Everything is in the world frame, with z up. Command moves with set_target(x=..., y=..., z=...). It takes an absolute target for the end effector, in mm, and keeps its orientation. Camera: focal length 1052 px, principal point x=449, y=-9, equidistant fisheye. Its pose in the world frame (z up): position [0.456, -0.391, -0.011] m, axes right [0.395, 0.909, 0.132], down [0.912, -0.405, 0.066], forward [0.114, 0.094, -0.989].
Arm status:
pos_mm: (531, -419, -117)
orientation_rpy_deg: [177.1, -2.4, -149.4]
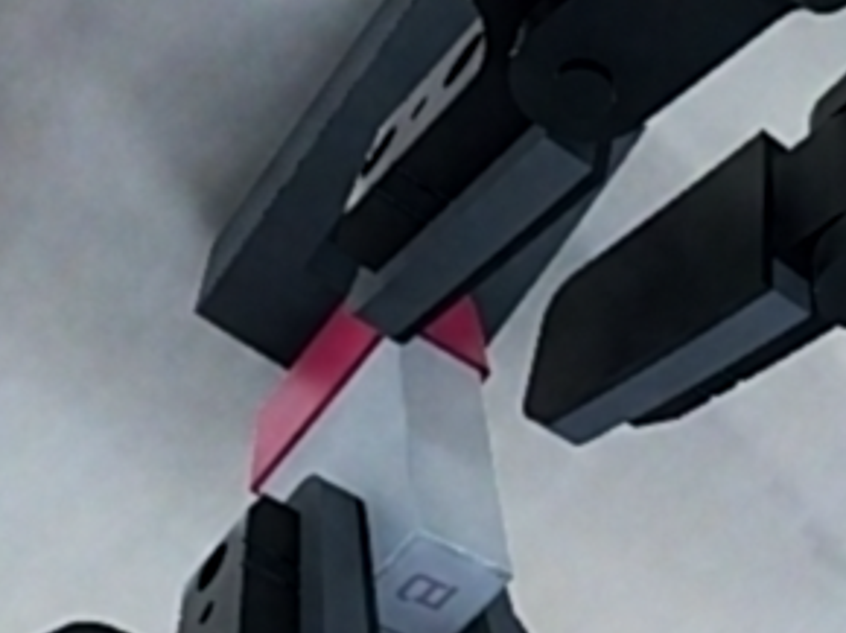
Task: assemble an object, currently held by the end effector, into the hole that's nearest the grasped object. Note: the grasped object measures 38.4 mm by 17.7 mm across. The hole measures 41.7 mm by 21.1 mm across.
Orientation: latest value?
[177.1, -2.4, -149.4]
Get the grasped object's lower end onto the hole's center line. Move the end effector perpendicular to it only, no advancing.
set_target(x=512, y=-399, z=-117)
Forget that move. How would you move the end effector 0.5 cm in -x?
set_target(x=526, y=-419, z=-117)
